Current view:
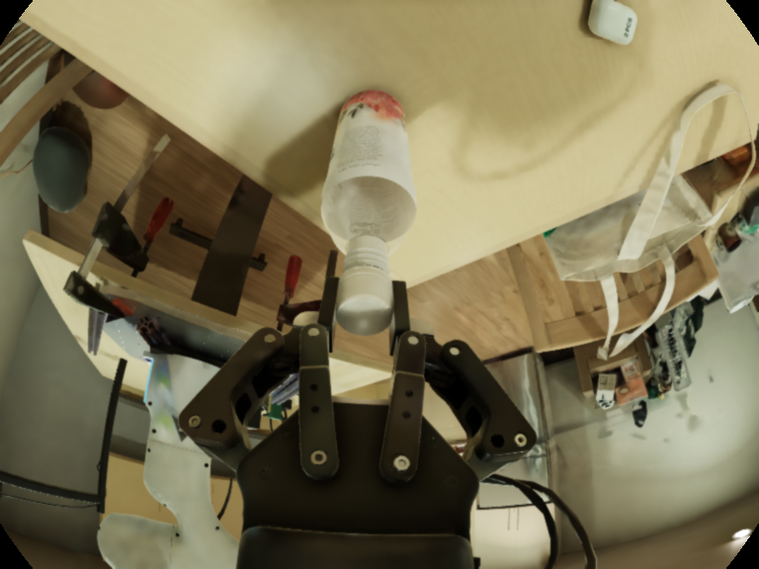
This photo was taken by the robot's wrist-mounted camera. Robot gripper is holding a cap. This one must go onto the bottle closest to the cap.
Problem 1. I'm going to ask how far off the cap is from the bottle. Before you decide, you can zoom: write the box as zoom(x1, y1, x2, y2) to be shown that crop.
zoom(300, 230, 420, 350)
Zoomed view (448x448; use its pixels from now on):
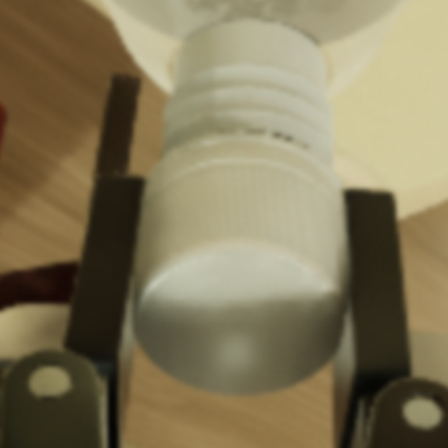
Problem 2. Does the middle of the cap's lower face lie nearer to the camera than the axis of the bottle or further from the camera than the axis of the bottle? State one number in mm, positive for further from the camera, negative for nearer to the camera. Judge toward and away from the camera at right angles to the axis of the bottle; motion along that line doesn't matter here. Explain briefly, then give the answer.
Leading end at (243, 218), bottle at (246, 178)
Gap along the axis ≈ 6.8 mm
Pushed straight on, it lands at (244, 180)
Its miss has a component of 2.2 px further from the camera
Scale that way ≈ 3.67 px/mm
Offset = 2.2 / 3.67 = 0.6 mm
Answer: 0.6
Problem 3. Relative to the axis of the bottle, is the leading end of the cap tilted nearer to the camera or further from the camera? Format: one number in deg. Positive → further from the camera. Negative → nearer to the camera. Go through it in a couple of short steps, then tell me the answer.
If it were straight, the cap would be seen about 58° from end-on
It's seen about 39° from end-on
Its tail end leans 58 - 39 = 19° nearer to the camera, so its leading end points further from the camera
Answer: 19
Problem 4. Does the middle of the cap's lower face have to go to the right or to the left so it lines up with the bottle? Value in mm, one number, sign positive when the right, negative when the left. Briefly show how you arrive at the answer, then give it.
Leading end at (243, 218), bottle at (246, 178)
Gap along the axis ≈ 6.8 mm
Pushed straight on, it lands at (244, 180)
Its miss has a component of 1.9 px to the left
Scale that way ≈ 6.52 px/mm
Offset = 1.9 / 6.52 = 0.3 mm
Answer: 0.3
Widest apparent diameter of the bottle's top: 163 px
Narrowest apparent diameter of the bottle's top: 92 px
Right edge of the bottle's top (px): (329, 181)
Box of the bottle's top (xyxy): [165, 129, 328, 221]
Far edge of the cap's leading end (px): (240, 296)
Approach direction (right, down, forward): [0.00, -0.84, 0.55]
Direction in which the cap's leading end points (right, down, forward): [0.00, -0.62, 0.78]
